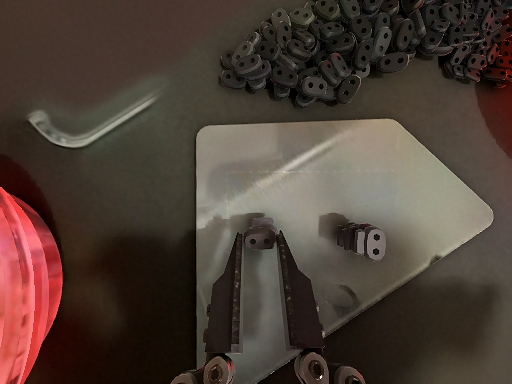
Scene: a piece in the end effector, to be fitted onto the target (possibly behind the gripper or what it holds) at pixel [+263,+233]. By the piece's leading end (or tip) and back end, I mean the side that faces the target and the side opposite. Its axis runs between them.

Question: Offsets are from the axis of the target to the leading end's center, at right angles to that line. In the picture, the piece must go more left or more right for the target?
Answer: More right
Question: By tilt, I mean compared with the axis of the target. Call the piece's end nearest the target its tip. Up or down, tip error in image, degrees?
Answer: Up 27°
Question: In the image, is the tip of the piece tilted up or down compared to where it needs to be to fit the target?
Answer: up
